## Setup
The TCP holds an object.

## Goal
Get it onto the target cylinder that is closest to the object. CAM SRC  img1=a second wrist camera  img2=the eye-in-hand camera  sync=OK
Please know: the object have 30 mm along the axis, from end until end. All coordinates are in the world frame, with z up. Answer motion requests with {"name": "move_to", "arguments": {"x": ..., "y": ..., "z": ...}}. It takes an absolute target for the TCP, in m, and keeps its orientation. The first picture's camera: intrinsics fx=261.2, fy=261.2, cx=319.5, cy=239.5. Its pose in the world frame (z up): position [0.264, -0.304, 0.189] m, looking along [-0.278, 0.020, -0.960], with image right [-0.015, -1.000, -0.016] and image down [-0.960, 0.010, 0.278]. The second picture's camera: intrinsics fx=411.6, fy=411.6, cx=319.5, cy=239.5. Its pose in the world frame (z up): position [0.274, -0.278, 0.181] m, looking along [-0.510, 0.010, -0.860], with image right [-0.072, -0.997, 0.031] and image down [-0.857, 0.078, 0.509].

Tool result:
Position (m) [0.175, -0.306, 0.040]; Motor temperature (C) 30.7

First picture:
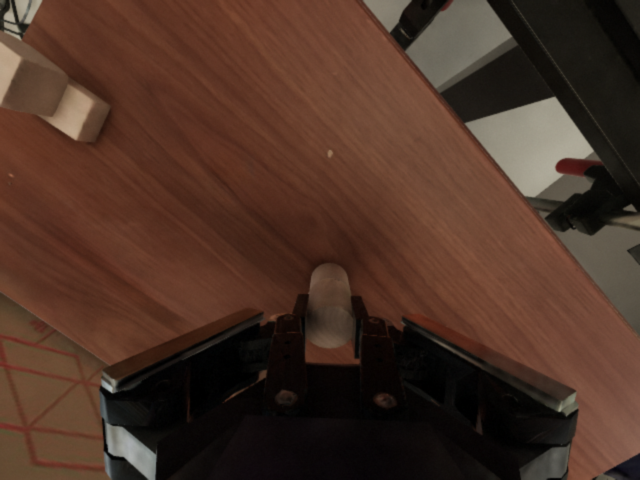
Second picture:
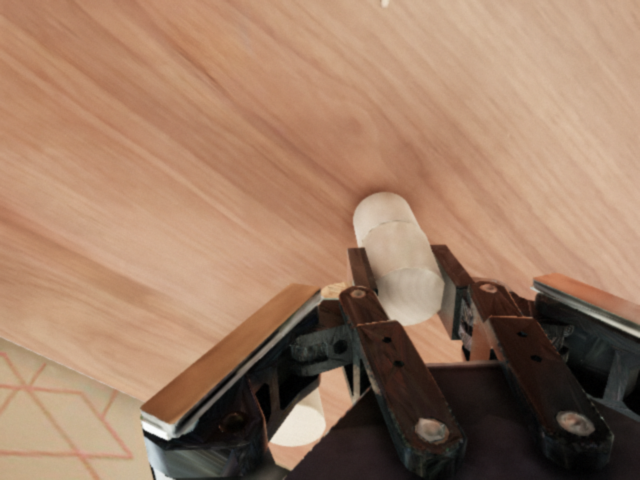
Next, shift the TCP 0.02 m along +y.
{"name": "move_to", "arguments": {"x": 0.175, "y": -0.286, "z": 0.040}}
